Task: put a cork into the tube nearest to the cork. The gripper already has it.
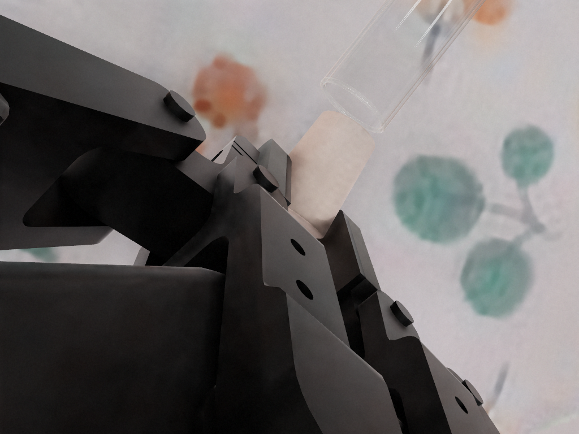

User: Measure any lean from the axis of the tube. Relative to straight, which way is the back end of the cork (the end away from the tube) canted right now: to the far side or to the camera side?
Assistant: Camera side
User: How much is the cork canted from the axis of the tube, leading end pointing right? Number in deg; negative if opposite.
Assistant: -3.6
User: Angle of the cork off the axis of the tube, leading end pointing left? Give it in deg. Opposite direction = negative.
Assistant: 3.6
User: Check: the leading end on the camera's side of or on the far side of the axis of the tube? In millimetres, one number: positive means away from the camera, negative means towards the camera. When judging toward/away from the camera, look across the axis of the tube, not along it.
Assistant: 4.2
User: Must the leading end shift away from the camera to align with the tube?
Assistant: No
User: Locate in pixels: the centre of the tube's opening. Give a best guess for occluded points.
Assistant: (351, 107)
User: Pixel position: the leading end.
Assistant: (348, 129)
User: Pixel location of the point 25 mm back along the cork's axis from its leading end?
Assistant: (293, 210)
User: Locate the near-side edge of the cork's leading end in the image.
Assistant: (356, 120)
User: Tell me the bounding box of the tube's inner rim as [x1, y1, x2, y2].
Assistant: [323, 83, 380, 130]
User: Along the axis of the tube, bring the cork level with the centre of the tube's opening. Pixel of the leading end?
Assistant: (357, 118)
